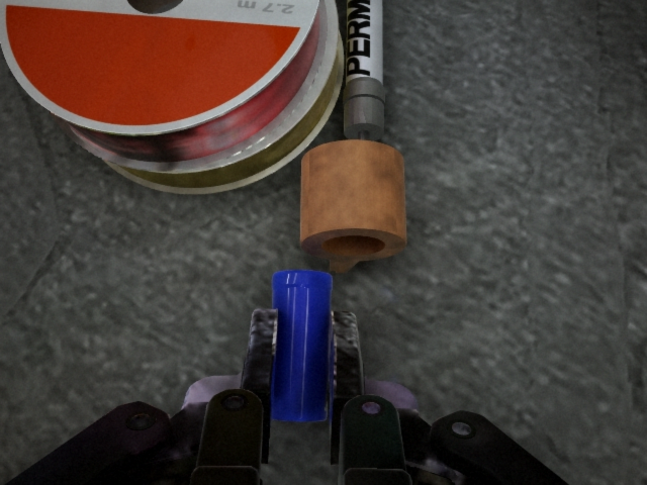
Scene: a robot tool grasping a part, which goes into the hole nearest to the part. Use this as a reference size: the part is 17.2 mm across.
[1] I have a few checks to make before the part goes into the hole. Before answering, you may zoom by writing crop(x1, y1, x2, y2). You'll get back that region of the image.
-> crop(150, 150, 450, 450)
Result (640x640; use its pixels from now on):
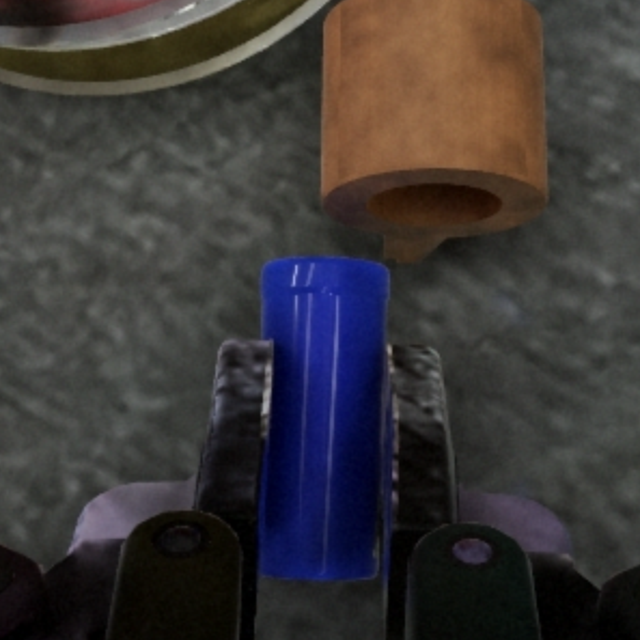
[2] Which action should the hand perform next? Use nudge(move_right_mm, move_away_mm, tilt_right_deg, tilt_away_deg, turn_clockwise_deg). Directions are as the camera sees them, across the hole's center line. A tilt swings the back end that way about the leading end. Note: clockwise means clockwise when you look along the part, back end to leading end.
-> nudge(14.4, -4.1, 1, -7, 0)
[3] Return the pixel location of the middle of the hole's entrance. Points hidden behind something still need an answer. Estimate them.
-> (434, 205)
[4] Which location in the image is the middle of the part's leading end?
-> (325, 265)
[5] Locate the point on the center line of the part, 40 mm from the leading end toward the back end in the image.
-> (317, 573)
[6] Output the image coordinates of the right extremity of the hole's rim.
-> (502, 205)
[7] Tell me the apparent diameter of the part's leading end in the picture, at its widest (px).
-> 129 px
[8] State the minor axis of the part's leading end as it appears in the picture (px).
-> 20 px
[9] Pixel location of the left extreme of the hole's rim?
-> (366, 205)
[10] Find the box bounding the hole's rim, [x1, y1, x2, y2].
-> [366, 183, 502, 226]
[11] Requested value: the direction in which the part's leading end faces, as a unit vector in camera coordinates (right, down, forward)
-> [0.02, -0.98, 0.20]
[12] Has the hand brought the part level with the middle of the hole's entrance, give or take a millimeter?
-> No
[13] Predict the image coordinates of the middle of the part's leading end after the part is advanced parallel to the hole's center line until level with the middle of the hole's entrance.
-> (326, 215)
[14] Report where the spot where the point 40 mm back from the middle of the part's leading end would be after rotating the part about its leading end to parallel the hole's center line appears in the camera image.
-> (321, 573)
